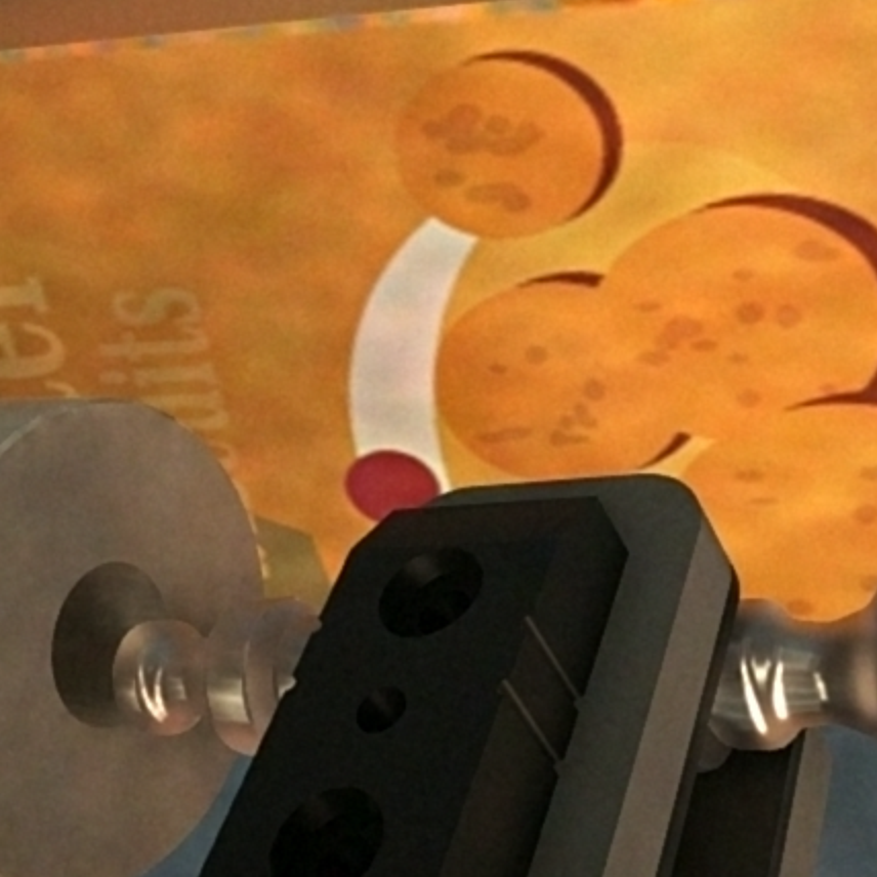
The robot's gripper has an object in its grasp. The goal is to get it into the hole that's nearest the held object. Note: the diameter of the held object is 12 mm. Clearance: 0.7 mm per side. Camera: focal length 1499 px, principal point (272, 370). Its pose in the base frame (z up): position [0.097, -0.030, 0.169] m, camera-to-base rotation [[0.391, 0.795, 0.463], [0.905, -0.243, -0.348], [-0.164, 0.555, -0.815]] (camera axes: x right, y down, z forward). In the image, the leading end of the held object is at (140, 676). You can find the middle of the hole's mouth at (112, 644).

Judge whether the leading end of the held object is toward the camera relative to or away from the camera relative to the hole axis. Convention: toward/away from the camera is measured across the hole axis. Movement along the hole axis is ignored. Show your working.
Leading end at (140, 676), hole at (112, 644)
Gap along the axis ≈ 0.6 mm
Pushed straight in, it lands at (135, 676)
Its miss has a component of 27.6 px away from the camera
Scale that way ≈ 8.45 px/mm
Offset = 27.6 / 8.45 = 3.3 mm
So: Away
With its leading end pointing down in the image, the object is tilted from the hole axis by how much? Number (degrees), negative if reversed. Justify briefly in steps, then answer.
Leading end at (140, 676)
50 mm back along its center line: (727, 673)
If it were straight, that would be at (727, 766)
The difference has a component of 92.4 px up in the image
At about 16.45 px/mm, that's 92.4 / 16.45 = 5.6 mm
Its back end leans asin(5.6 / 50) = 6° that way, so its leading end points down in the image
So: +6
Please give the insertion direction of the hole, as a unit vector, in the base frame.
[0.00, -0.93, -0.37]
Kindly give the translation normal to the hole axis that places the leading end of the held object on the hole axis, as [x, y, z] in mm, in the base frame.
[-4.0, -0.1, 0.2]
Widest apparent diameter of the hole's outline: 168 px
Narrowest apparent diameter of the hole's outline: 115 px
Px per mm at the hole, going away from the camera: 8.6
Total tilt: 6°
